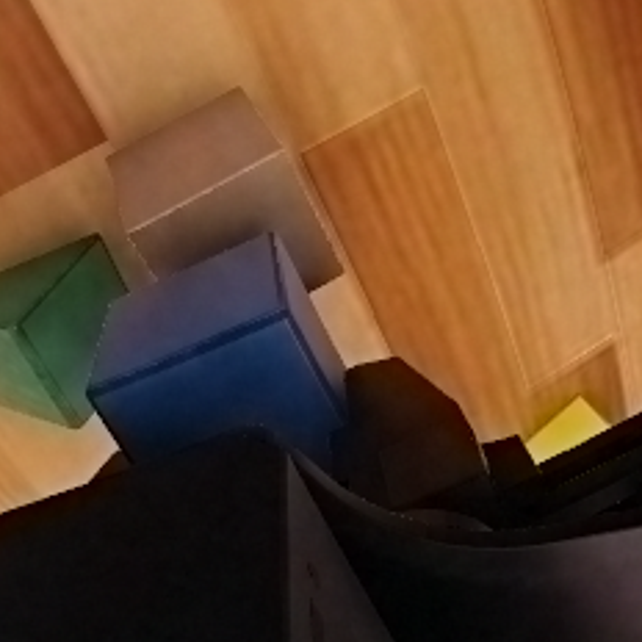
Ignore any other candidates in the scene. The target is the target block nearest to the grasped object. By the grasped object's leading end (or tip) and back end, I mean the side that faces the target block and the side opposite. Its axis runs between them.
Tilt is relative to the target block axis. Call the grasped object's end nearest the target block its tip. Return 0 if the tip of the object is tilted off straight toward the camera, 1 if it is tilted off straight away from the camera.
1

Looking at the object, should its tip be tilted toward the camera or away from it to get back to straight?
toward

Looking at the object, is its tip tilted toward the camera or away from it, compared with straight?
away

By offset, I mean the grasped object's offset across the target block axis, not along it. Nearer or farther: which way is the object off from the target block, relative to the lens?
Farther

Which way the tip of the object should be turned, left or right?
It should be turned to the left.
